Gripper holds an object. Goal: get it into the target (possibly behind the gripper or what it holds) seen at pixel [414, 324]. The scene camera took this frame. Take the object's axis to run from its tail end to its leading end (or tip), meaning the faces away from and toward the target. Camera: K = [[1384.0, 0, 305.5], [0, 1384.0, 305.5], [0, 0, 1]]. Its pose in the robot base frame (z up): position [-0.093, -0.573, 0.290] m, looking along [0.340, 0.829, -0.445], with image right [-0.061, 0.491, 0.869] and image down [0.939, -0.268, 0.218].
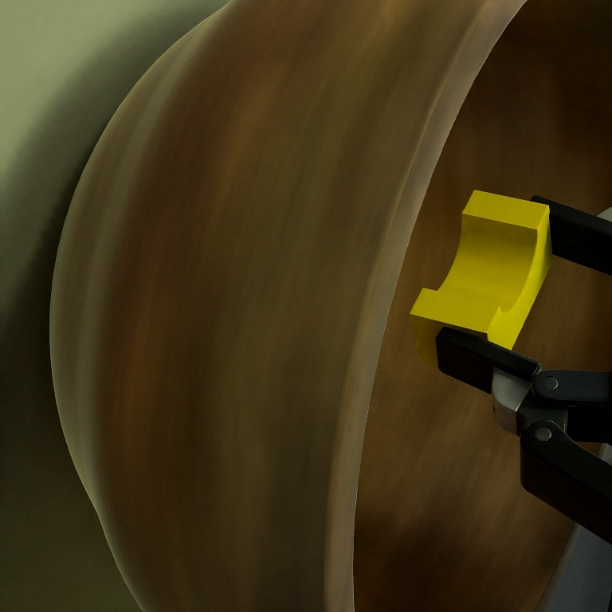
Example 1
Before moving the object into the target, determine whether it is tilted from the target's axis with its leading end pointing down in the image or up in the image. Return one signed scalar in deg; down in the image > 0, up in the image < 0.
0
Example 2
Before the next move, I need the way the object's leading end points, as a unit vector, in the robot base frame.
[-0.02, -0.02, -1.00]
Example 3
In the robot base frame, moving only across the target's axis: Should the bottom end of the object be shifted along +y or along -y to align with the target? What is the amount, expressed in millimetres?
8.7 mm -y
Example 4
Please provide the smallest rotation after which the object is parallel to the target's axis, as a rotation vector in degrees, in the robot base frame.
[1, -1, 0]
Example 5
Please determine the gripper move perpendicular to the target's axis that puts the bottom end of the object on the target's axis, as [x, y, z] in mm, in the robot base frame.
[18.0, -8.7, 0.0]
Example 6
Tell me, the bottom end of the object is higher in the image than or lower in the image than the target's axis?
Higher
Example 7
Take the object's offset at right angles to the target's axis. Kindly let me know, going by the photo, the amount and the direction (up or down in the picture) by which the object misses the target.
Up, 19.9 mm
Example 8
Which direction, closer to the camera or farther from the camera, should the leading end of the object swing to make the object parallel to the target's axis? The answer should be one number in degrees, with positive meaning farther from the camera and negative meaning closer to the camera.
1
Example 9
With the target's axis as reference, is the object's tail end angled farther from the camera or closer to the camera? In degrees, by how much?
1° farther
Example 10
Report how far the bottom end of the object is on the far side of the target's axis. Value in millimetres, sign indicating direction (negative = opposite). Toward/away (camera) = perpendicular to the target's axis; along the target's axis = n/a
1.7
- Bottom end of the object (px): (447, 275)
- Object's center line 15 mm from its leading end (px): (485, 284)
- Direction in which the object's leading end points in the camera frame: [-0.88, -0.23, 0.42]
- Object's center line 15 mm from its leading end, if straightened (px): (485, 284)
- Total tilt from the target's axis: 2°
